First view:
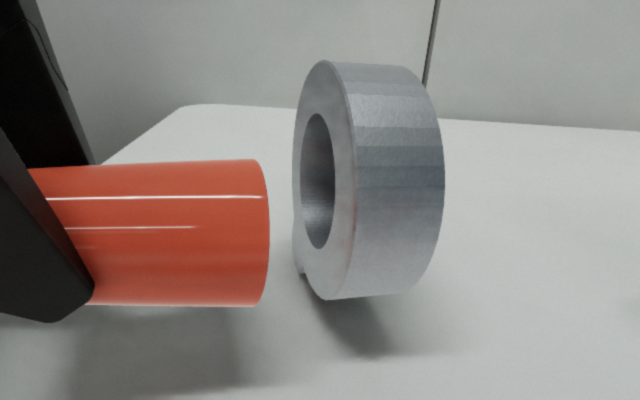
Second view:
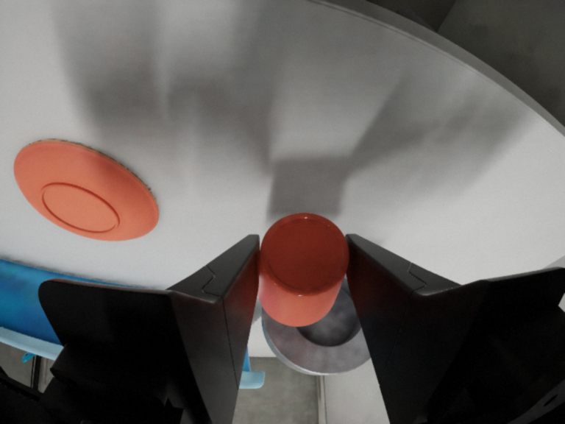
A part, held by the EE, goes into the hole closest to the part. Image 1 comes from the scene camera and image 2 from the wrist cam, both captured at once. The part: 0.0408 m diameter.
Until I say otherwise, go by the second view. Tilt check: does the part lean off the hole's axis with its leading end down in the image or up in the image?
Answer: Up
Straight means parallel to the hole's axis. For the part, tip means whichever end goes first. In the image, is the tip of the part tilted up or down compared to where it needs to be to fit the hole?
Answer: up
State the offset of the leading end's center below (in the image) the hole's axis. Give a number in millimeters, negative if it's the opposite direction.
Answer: -5.9
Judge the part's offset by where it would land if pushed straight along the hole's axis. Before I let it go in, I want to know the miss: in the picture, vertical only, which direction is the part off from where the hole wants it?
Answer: Up
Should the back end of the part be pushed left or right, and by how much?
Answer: Right, 4.9°
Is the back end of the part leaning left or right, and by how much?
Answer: Left, 4.9°
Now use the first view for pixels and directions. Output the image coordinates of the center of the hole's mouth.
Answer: (314, 181)
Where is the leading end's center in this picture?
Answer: (251, 231)
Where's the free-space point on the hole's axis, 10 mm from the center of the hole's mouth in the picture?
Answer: (285, 182)
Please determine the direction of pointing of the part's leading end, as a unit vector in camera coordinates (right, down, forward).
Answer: [0.93, 0.01, 0.37]
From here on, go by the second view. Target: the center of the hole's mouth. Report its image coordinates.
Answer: (329, 308)
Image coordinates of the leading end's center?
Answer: (297, 287)
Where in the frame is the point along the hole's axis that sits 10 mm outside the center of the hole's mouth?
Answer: (333, 304)
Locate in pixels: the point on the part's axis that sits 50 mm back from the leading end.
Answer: (304, 254)
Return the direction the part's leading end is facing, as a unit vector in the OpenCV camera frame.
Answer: [0.00, 0.47, 0.88]
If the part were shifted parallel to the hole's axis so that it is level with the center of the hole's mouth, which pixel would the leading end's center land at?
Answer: (291, 299)
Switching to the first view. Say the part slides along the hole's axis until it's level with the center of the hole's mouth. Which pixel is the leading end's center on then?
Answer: (331, 227)
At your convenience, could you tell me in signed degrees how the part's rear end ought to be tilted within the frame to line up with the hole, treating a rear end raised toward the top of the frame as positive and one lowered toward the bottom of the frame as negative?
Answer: -2.3°
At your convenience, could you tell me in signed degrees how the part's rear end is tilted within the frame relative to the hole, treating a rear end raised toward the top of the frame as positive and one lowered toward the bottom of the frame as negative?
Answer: +2.3°
